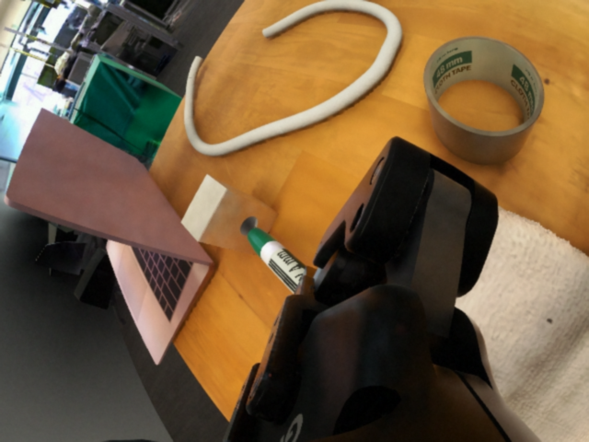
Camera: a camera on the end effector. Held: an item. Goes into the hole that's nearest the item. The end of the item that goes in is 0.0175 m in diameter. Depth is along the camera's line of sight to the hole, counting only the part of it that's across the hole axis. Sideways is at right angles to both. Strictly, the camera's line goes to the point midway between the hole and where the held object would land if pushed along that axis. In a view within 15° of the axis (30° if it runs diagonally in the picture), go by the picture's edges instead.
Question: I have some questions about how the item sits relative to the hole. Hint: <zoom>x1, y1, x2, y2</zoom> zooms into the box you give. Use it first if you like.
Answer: <zoom>200, 170, 330, 300</zoom>
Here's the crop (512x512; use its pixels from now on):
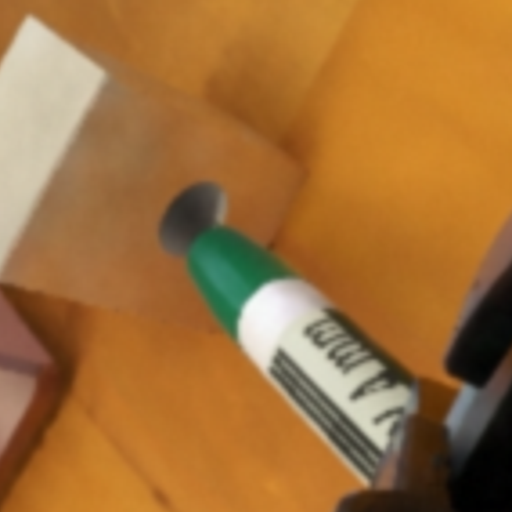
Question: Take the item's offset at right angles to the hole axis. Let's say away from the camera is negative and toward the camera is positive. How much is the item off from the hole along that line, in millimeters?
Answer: +2 mm
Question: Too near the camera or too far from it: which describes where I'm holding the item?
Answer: Too near the camera.
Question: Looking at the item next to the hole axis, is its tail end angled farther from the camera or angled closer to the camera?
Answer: Closer
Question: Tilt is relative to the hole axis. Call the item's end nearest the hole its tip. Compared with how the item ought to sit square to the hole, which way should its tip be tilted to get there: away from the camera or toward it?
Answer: Toward it
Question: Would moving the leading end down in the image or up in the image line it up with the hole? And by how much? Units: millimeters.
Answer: 3 mm up
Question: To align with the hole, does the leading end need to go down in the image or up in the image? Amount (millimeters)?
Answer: 3 mm up
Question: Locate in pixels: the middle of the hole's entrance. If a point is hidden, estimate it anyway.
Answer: (193, 219)
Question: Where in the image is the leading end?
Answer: (215, 254)
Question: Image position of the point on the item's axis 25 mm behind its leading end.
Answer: (261, 304)
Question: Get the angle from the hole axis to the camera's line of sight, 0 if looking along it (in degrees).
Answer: 49.9
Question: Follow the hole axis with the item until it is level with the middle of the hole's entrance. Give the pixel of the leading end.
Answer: (181, 226)
